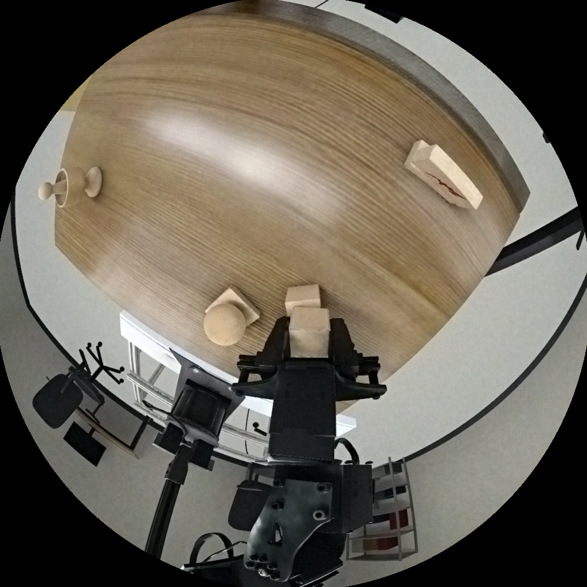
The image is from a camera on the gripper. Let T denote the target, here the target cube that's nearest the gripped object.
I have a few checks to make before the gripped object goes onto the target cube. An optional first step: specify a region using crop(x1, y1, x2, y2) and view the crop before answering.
crop(260, 280, 360, 380)
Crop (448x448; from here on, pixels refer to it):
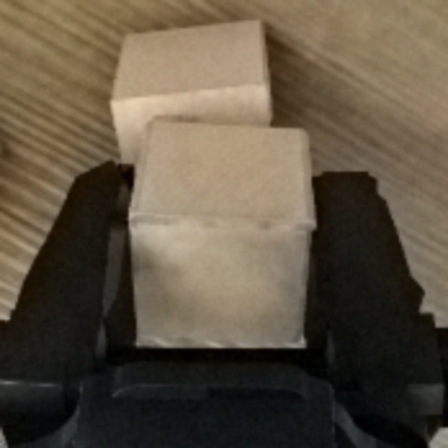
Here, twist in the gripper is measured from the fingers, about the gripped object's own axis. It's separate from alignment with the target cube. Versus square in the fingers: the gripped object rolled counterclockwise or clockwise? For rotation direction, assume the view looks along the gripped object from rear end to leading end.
clockwise
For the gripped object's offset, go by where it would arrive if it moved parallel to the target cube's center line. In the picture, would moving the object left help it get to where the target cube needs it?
Yes
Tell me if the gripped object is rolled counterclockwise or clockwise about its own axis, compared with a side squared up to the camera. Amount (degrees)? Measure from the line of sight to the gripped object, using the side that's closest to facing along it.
clockwise, 2.0°
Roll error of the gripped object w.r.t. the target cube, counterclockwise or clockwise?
clockwise
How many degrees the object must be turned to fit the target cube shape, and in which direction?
10.7° counterclockwise
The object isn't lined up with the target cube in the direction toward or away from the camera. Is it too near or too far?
Too far
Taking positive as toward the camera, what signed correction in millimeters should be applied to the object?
+6 mm
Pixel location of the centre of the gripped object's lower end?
[223, 188]
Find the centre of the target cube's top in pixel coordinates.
[197, 155]
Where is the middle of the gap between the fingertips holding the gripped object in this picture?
[223, 203]
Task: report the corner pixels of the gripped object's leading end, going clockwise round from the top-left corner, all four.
[145, 118], [311, 128], [294, 251], [143, 242]
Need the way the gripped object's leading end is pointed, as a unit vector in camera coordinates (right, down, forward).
[0.09, -0.48, 0.87]
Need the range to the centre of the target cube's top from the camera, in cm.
18.0 cm
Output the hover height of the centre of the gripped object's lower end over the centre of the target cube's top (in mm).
2 mm
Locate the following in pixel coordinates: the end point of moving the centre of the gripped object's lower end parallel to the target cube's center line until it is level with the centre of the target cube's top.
[223, 182]
